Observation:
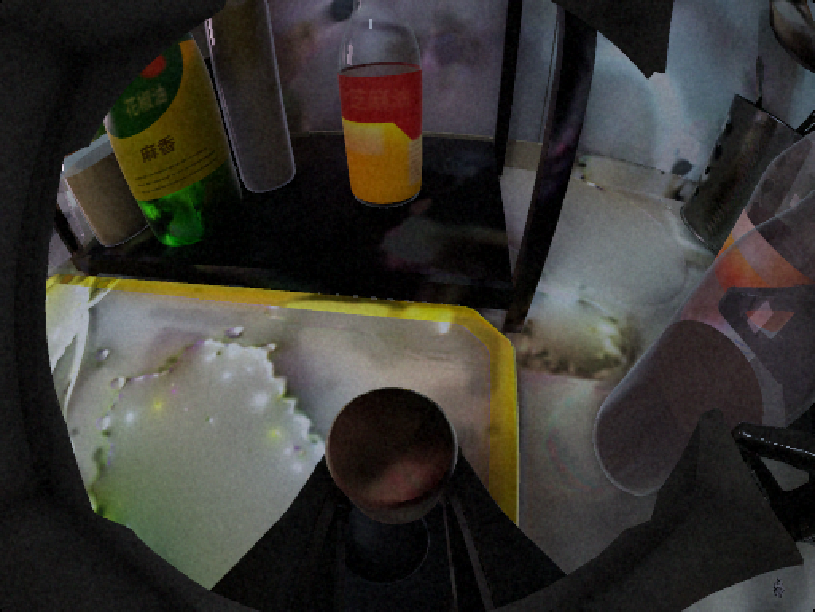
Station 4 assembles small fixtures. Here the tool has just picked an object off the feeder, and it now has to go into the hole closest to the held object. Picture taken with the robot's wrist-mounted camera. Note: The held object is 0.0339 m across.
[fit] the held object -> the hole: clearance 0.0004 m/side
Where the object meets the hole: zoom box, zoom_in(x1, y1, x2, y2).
zoom_in(220, 292, 540, 612)
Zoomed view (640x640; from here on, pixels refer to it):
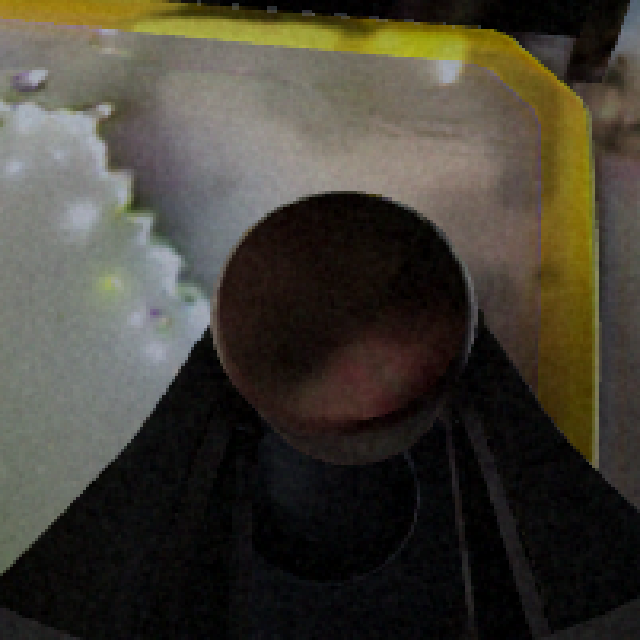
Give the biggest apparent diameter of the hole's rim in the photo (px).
198
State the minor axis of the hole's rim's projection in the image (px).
183
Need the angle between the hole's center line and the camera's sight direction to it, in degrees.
5.7
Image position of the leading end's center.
(351, 371)
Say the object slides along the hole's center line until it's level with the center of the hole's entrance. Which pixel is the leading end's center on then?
(353, 380)
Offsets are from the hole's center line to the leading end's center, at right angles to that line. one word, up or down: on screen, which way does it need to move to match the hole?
down
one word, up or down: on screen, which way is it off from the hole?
up
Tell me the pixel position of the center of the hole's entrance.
(319, 494)
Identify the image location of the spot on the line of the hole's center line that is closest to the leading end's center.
(315, 491)
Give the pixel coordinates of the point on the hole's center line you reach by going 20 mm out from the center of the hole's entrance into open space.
(308, 487)
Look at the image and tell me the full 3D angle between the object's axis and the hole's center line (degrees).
0.8
